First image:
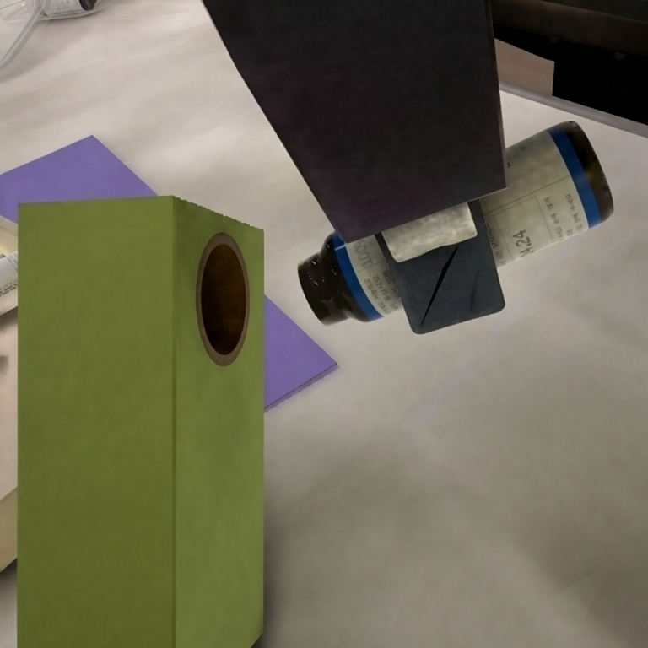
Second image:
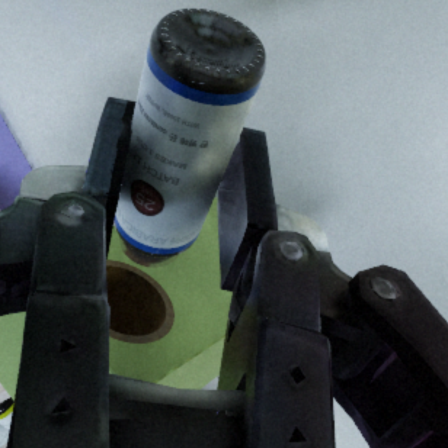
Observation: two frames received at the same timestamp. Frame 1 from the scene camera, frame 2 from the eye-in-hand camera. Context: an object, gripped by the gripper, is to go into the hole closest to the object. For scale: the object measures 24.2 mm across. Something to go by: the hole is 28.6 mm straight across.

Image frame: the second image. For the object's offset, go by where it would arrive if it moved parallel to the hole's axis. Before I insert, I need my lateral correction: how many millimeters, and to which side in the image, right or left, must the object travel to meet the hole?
1.5 mm, right
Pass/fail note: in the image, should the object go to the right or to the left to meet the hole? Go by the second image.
To the right
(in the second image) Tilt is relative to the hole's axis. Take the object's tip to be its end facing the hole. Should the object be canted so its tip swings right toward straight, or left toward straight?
Left
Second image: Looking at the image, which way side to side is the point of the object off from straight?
Right
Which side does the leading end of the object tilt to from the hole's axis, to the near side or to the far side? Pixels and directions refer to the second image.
Far side
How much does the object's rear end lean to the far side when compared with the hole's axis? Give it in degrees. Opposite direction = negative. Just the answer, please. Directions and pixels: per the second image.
-21.7
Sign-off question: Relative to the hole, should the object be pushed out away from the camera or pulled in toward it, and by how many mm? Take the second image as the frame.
Out away from the camera, 0.7 mm
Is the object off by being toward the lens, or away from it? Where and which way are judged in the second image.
Toward the lens, 0.7 mm.
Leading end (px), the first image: (315, 293)
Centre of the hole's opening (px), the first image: (225, 299)
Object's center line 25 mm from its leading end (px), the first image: (407, 252)
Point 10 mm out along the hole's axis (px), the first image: (261, 299)
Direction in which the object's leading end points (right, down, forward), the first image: [-0.88, 0.38, 0.29]
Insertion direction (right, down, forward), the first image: [-0.96, 0.00, 0.26]
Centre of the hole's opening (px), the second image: (123, 298)
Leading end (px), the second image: (151, 240)
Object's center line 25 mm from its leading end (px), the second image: (168, 185)
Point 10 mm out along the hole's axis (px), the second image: (137, 275)
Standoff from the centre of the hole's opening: 23.9 mm
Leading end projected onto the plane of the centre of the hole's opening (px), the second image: (118, 297)
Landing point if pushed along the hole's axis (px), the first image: (226, 294)
